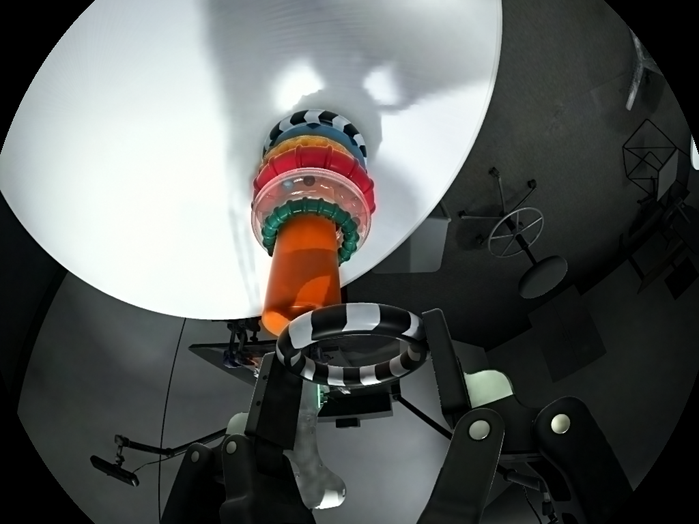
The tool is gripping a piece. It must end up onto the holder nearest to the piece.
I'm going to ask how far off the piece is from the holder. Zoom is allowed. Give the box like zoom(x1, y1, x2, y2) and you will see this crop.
zoom(220, 170, 550, 500)
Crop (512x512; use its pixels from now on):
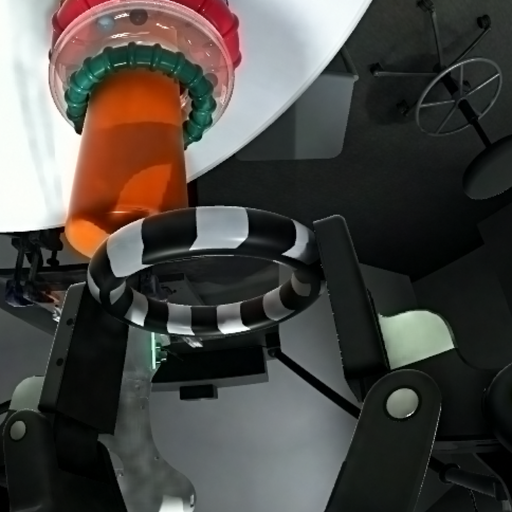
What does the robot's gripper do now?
Swing the piece's back end 5° farther from the camera, pivoting on its leading end. Move the piece 22.6 mm left and 18.6 mm farther from the camera. Then guide it straight on.
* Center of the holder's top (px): (127, 244)
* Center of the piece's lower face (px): (207, 268)
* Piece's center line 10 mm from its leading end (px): (209, 303)
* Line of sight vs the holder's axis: 64°
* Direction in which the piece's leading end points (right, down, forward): [-0.04, -0.69, 0.72]
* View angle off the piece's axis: 62°
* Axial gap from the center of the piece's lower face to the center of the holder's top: 16.6 mm
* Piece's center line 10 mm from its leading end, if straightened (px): (210, 305)
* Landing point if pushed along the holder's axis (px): (202, 213)
